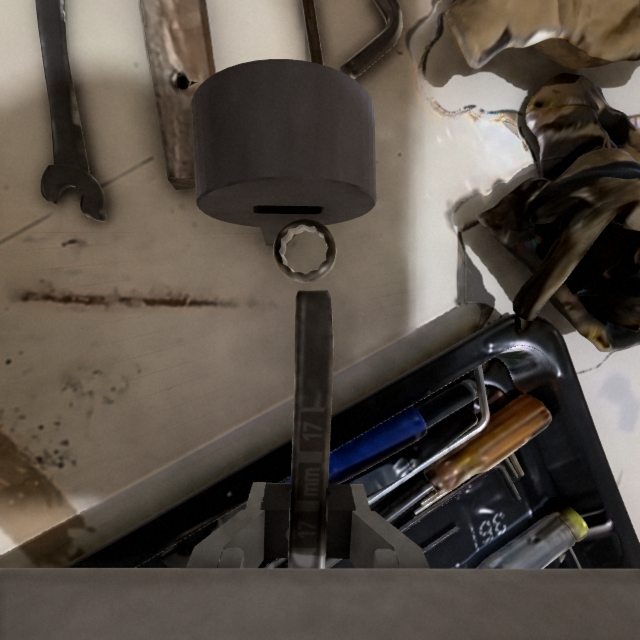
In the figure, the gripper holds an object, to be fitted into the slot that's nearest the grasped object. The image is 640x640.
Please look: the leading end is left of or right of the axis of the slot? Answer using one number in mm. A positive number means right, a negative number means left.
5.7
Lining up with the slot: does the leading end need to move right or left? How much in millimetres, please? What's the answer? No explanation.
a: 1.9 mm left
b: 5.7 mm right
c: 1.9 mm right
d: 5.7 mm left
d
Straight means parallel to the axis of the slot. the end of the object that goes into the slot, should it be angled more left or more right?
left
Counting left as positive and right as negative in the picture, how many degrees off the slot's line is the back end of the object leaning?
3.6°
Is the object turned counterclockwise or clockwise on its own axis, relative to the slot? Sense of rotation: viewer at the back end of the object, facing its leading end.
counterclockwise
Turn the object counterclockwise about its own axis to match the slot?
no
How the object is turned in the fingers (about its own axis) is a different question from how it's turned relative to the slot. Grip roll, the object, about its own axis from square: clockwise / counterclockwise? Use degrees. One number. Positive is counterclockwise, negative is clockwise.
8.3
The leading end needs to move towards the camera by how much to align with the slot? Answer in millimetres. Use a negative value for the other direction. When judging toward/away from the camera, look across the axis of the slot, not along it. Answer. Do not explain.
4.4
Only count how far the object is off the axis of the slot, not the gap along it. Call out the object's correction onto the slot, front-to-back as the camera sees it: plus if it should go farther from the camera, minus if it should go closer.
-4.4 mm
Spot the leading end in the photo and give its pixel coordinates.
(305, 220)
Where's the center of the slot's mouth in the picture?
(288, 210)
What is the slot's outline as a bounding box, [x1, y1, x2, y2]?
[253, 205, 326, 214]
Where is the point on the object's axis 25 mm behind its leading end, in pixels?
(304, 291)
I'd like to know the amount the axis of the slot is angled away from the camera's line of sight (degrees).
75.3
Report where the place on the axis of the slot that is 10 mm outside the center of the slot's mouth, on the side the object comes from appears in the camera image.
(290, 239)
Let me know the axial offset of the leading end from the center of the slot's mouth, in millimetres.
2.5
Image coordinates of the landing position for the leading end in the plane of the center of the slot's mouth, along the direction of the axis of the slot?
(305, 213)
